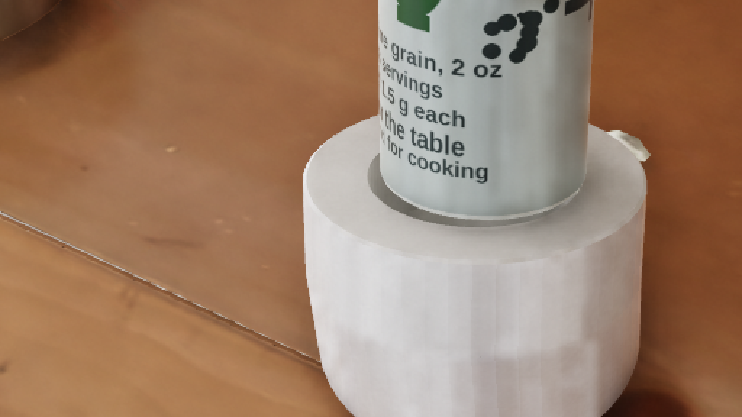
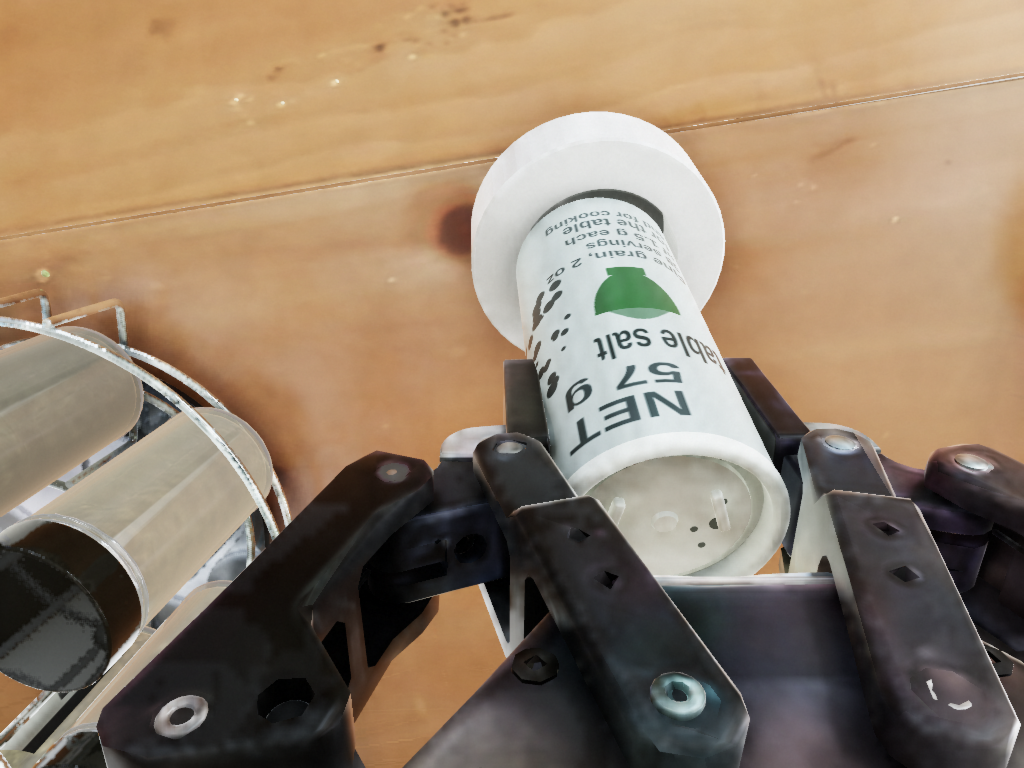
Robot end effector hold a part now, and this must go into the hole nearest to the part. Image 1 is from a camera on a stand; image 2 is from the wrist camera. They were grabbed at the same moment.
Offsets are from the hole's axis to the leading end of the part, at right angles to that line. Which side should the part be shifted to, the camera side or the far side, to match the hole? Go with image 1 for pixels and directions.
The far side, 1.0 mm.
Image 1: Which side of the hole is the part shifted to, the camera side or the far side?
The camera side, 1.0 mm.
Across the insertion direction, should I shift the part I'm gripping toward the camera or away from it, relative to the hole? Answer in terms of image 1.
I should shift it away from the camera.
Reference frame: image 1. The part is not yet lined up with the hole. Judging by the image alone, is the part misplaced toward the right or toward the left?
Toward the right
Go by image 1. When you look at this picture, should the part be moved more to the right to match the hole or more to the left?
left
